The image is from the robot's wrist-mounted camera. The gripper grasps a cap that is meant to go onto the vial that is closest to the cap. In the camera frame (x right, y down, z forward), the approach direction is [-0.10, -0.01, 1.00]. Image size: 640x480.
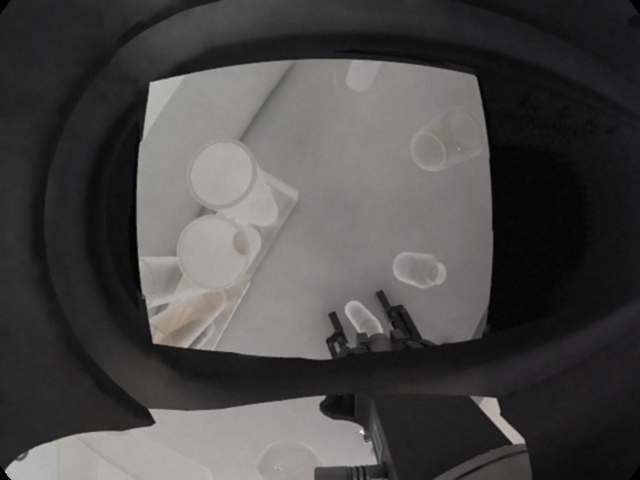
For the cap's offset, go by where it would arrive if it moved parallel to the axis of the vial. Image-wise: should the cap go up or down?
Up

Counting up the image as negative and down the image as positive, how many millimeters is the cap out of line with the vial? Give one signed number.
+3.5 mm

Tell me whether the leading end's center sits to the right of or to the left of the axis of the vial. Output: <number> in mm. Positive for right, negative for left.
-1.9

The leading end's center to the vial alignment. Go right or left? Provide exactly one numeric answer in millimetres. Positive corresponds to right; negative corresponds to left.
1.9

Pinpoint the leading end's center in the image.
(377,344)

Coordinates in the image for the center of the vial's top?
(374,333)

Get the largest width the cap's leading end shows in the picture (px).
26

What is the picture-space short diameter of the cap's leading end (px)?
22

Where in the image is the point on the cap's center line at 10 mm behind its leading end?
(380,349)

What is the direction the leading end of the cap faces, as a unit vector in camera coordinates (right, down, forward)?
[0.00, -0.06, 1.00]

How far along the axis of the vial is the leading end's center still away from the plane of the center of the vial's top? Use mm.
15.7 mm

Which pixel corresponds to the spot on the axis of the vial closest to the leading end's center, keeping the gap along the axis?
(379,339)

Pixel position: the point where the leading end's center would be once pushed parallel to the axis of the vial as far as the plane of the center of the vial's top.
(371,337)

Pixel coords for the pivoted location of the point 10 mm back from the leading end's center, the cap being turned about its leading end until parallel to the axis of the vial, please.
(381,348)
